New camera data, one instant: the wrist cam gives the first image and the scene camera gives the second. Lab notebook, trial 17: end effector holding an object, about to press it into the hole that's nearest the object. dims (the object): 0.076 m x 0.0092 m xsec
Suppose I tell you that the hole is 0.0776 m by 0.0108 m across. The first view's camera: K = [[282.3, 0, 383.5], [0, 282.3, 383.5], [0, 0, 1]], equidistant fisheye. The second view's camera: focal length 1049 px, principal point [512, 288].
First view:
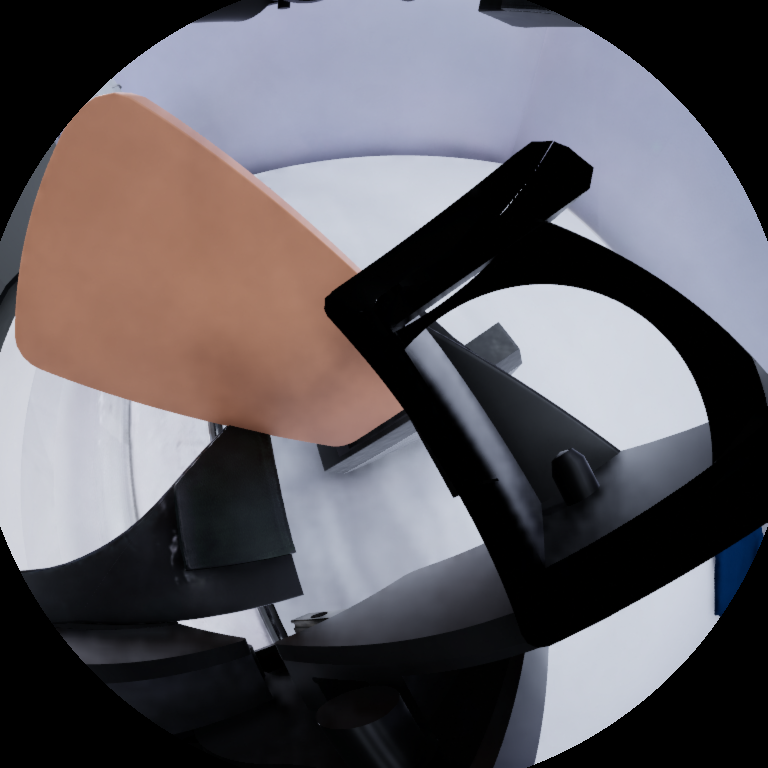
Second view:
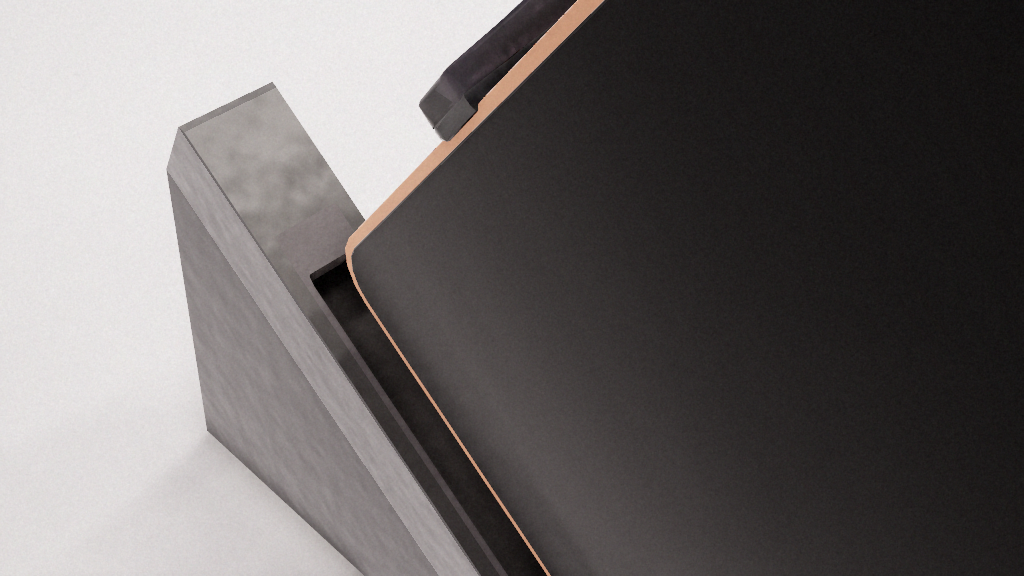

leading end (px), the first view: [393, 407]
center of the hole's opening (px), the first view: [397, 408]
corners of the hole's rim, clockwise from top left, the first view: [343, 433], [451, 362], [461, 377], [349, 449]
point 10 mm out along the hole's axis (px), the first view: [389, 404]
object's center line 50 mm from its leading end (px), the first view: [330, 380]
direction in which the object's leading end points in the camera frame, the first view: [0.51, 0.27, 0.81]
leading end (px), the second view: [476, 426]
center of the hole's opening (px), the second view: [453, 442]
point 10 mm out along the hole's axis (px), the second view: [473, 435]
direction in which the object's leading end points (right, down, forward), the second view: [-0.41, 0.24, 0.88]
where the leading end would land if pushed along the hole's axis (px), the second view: [459, 432]
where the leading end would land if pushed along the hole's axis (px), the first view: [400, 410]

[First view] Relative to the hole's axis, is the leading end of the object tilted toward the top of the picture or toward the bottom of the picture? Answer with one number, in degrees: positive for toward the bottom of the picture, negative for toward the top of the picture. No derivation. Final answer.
-1.1

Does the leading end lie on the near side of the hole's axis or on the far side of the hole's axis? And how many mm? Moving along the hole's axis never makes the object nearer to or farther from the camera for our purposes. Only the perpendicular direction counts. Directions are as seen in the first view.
near side, 2.1 mm

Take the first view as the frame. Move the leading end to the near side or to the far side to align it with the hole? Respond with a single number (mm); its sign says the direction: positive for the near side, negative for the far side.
-2.1

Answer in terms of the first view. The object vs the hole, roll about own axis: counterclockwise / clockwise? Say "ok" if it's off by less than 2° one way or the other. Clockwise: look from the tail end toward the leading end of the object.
ok

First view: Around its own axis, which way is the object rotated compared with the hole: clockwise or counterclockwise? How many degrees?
counterclockwise, 0.4°

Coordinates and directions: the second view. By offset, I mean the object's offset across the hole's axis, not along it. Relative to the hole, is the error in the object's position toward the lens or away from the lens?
Away from the lens
